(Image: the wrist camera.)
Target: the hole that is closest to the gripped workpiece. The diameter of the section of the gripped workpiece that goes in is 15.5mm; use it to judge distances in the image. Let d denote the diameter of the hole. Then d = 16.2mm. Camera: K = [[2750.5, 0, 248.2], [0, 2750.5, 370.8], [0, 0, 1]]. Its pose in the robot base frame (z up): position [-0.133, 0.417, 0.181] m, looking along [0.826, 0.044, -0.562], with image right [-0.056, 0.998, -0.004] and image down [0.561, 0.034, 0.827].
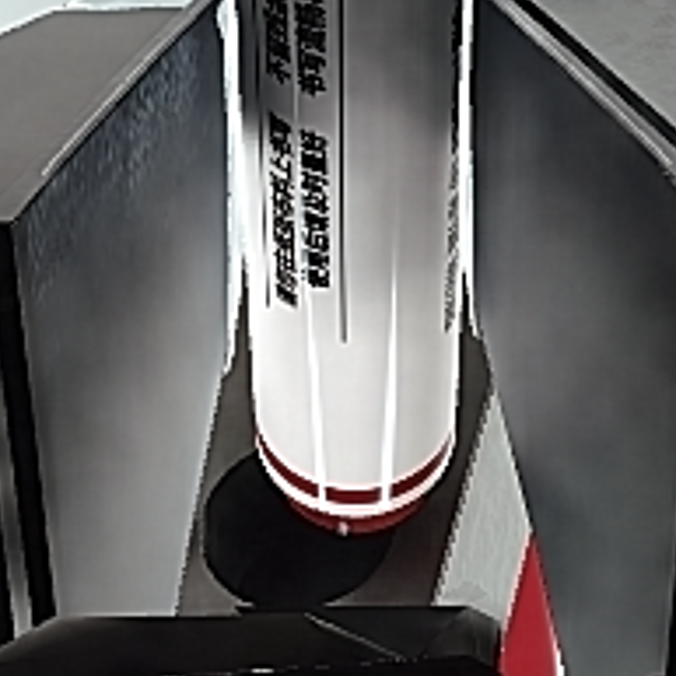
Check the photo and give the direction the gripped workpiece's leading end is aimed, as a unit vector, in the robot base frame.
[1.00, 0.09, -0.03]

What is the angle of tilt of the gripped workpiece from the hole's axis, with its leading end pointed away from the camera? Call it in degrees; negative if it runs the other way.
3.8

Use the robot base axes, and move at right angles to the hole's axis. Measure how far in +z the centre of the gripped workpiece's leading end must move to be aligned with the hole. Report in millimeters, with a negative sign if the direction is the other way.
1.7

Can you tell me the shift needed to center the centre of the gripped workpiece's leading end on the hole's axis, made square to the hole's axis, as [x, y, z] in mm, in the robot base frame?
[1.3, -5.2, 1.7]

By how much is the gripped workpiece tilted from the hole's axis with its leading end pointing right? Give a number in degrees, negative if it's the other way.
-8.2

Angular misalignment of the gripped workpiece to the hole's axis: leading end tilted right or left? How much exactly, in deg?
8.2° left

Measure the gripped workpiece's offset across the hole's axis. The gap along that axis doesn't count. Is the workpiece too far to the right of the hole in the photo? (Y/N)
Y
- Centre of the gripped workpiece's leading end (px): (354, 472)
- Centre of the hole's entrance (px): (297, 522)
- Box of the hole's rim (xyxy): [199, 438, 396, 610]
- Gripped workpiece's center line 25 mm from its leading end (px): (353, 296)
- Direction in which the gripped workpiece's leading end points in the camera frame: [0.03, 0.54, 0.84]
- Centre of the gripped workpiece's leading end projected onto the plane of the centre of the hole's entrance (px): (362, 498)
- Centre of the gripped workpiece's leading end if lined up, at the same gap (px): (288, 496)
